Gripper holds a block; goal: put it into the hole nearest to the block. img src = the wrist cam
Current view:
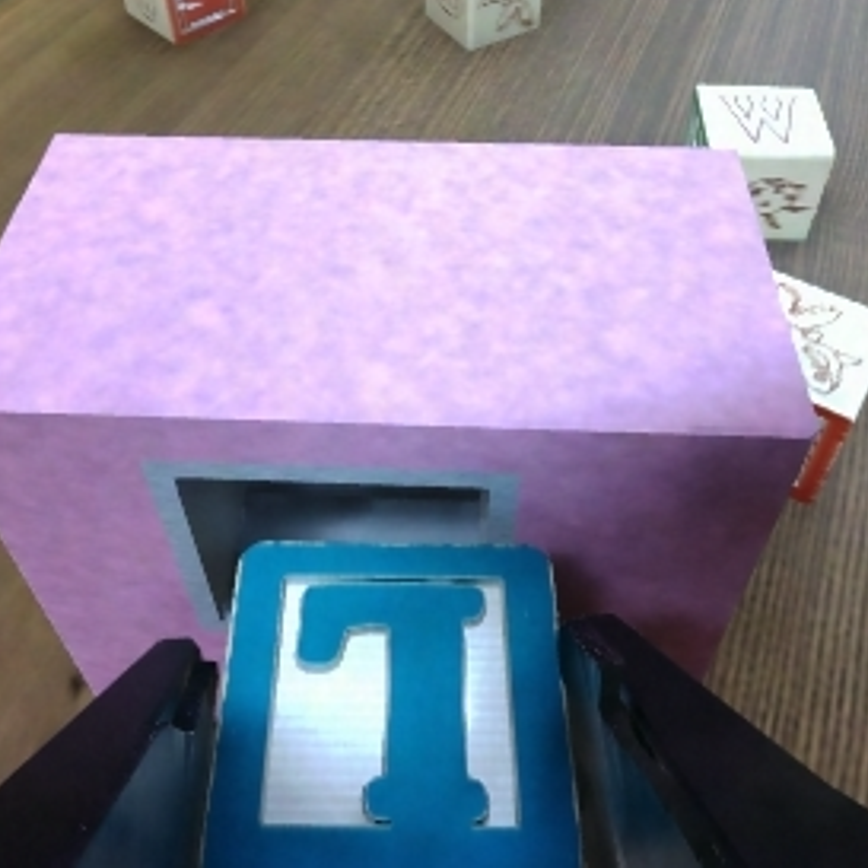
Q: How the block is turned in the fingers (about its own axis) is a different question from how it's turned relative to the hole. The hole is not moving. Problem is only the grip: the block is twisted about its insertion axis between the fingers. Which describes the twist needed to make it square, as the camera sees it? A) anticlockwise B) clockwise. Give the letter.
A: A
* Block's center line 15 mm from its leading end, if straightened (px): (384, 753)
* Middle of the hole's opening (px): (340, 562)
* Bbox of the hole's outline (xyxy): [172, 477, 490, 632]
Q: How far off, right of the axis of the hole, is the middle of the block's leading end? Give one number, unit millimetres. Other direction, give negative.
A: 6
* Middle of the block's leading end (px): (394, 610)
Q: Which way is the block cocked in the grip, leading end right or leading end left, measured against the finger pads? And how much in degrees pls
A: 3 degrees right
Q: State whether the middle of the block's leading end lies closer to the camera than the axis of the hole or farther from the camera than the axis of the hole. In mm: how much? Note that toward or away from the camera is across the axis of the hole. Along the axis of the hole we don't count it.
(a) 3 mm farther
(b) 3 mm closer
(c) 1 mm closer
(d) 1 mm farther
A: a
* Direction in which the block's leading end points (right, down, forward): [0.00, -0.72, 0.69]
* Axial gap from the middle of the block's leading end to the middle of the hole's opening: 4 mm
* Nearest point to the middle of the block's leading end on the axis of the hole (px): (337, 592)
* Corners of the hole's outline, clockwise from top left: (172, 477), (490, 488), (479, 632), (220, 621)
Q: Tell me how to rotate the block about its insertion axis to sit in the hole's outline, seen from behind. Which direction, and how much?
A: Counterclockwise, 2 degrees
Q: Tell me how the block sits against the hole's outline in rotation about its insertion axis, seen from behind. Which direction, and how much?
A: Clockwise, 2 degrees
